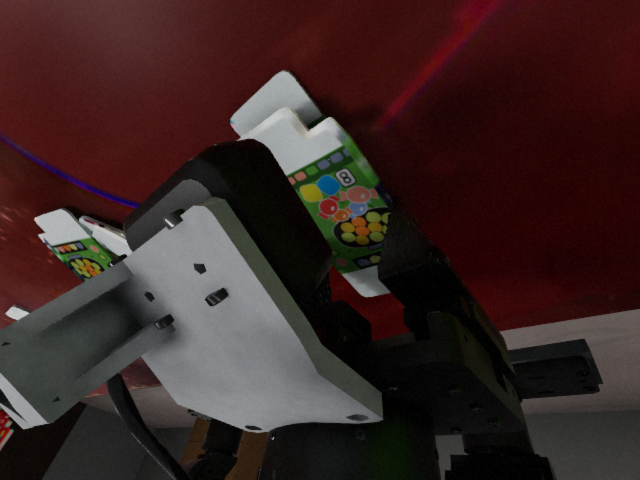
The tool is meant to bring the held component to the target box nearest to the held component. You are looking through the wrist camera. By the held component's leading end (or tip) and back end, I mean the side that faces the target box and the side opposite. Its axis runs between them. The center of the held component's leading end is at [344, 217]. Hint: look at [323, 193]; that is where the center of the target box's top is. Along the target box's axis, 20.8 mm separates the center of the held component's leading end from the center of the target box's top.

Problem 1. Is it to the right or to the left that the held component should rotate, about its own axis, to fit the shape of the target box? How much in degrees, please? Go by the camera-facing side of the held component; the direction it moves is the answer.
right, 1°
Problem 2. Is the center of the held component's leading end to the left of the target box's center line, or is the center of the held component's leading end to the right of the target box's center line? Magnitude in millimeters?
right, 14.8 mm
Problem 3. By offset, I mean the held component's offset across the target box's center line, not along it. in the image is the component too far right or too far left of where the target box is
too far right
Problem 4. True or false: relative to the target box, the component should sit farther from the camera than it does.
True
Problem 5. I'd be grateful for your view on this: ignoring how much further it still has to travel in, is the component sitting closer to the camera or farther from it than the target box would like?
closer
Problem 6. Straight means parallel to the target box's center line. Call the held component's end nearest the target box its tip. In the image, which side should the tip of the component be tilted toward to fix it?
Left
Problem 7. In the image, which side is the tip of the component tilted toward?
Right
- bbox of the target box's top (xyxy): [230, 77, 412, 258]
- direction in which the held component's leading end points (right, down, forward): [0.27, -0.69, 0.68]
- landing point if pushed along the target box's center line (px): [347, 195]
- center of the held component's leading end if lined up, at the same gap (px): [318, 215]
